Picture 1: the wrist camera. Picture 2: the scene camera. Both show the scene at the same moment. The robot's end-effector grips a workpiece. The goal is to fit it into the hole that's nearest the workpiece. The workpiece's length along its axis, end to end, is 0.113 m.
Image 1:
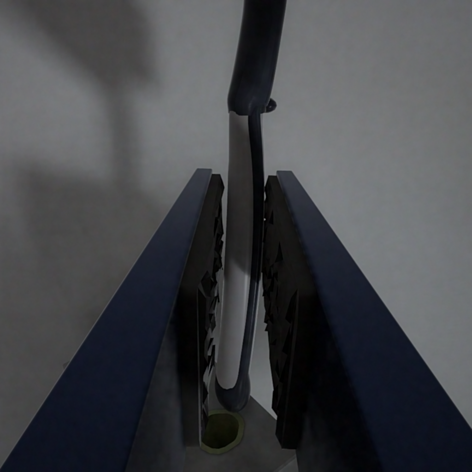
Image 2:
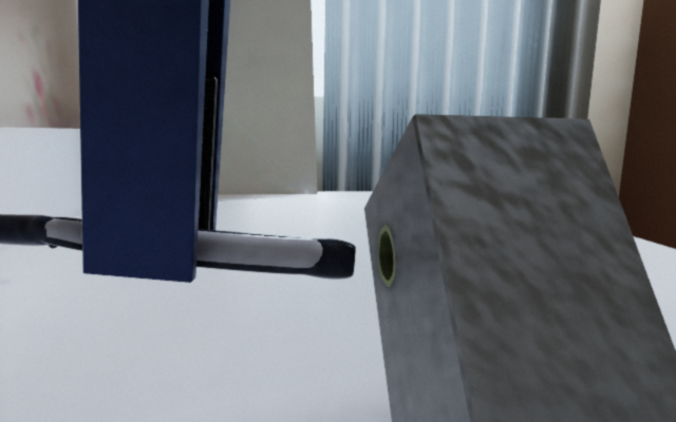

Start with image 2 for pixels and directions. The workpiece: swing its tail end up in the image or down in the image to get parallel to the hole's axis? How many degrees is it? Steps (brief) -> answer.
Leading end at x=354, y=261
50 mm back along its center line: x=167, y=242
If it were straight, that would be at x=156, y=268
The difference has a component of 25.9 px up in the image
At about 3.91 px/mm, that's 25.9 / 3.91 = 6.6 mm
Its tail end leans asin(6.6 / 50) = 8° that way, so its leading end points down in the image
Answer: down, 8 deg
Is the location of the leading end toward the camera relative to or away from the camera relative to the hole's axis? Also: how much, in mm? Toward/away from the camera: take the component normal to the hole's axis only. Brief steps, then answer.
Image 2: leading end at x=354, y=261, hole at x=386, y=255
Image 1: leading end at x=231, y=401, hole at x=218, y=429
Let g be the gap along the axis, d the offset away from image 2's camera, and s the offset downward in image 2
s ≈ 1.1 mm
In image 2 it looks 8.5 mm out along the axis: 0.96 g + 0.29 d = 8.5
In image 1 it looks 5.5 mm across the axis (right is positive): 1.0 d - 0.03 s = 5.5
Solving: g = 7.2 mm, d = 5.5 mm
Answer: away, 5.5 mm
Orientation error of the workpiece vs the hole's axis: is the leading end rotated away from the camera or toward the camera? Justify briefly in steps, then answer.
If it were straight, the workpiece would be seen about 77° from end-on
It's seen about 87° from end-on
Its tail end leans 87 - 77 = 10° away from the camera, so its leading end points toward the camera
Answer: toward
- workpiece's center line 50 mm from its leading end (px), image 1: x=240, y=247
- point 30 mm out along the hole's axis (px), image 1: x=198, y=343
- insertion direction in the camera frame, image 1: [0.16, 0.93, 0.33]
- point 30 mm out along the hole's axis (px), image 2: x=269, y=259
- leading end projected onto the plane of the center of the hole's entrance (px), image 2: x=380, y=260
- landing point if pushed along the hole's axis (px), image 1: x=235, y=420
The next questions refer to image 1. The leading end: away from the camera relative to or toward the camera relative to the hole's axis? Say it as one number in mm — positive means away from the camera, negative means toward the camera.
1.5
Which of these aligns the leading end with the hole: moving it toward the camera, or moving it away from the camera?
toward
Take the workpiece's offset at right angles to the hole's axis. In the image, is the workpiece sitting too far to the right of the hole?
Yes
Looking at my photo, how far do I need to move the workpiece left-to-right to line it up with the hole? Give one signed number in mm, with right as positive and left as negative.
-5.5 mm
